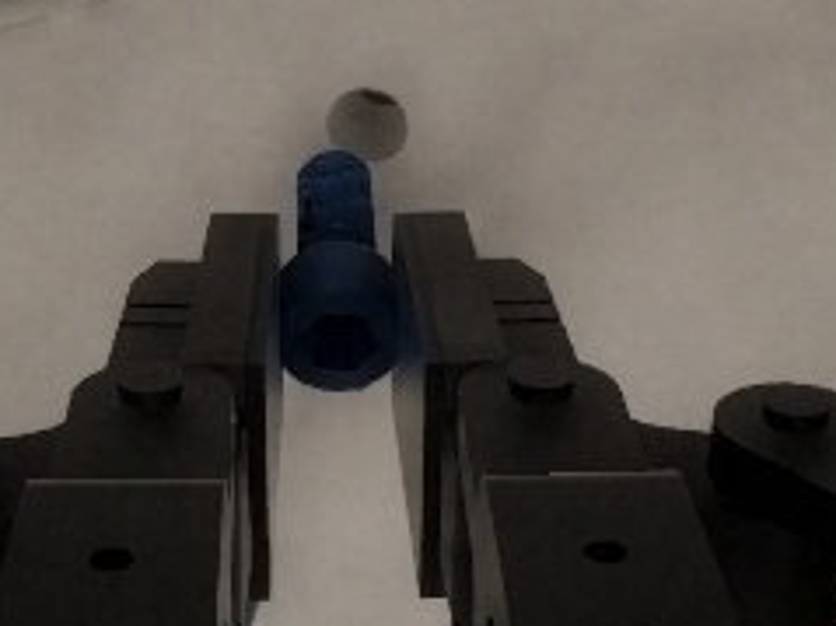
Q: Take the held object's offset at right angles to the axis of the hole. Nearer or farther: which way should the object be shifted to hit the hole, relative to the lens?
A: Nearer
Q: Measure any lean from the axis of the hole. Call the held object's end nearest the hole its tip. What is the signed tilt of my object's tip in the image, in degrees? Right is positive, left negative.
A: -11°
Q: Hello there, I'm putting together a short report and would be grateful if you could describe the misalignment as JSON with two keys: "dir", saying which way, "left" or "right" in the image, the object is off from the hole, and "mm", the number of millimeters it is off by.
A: {"dir": "left", "mm": 1.6}
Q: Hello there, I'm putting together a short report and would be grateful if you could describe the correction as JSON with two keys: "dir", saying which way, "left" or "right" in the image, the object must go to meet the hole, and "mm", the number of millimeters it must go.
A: {"dir": "right", "mm": 1.6}
